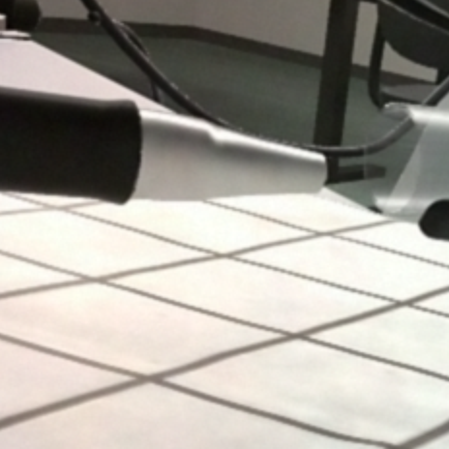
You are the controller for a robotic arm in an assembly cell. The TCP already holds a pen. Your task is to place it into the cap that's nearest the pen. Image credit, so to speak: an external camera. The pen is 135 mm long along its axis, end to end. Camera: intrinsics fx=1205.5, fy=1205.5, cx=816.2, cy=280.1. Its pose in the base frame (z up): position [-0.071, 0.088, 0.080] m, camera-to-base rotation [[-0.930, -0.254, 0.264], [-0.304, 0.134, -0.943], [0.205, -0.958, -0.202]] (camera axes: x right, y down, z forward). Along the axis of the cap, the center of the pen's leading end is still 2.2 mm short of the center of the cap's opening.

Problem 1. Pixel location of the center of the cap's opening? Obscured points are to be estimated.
x=392, y=159
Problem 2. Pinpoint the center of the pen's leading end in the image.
x=322, y=173
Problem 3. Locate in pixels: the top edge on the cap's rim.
x=393, y=106
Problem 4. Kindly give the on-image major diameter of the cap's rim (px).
104 px
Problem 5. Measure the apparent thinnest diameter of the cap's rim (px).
55 px
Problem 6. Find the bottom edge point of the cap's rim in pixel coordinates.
x=390, y=211
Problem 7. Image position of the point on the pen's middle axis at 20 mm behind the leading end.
x=63, y=145
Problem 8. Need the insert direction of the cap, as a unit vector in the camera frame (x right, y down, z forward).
[0.65, -0.01, 0.76]
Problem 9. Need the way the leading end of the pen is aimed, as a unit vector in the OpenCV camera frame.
[0.77, 0.05, 0.64]
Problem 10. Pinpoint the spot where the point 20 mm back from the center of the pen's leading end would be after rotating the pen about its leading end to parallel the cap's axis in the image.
x=73, y=160
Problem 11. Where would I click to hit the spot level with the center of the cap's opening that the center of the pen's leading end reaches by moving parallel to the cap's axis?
x=346, y=175
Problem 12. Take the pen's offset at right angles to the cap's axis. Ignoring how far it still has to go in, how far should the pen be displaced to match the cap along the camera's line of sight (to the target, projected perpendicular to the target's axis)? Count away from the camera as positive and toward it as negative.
-7.9 mm
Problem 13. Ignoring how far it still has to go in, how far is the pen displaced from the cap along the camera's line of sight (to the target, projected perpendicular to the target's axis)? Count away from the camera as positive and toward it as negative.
+7.9 mm
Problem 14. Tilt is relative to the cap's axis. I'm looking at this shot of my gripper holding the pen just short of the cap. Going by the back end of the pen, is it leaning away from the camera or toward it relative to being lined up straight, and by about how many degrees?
Away from the camera, 10°
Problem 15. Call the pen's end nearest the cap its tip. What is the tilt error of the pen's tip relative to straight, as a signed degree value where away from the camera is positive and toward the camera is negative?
-10°
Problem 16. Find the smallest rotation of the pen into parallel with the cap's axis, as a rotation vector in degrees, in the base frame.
[-1, 0, 10]
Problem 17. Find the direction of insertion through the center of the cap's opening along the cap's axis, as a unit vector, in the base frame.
[-0.40, -0.92, -0.01]
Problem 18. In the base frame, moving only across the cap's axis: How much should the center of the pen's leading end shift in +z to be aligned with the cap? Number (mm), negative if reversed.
3.2
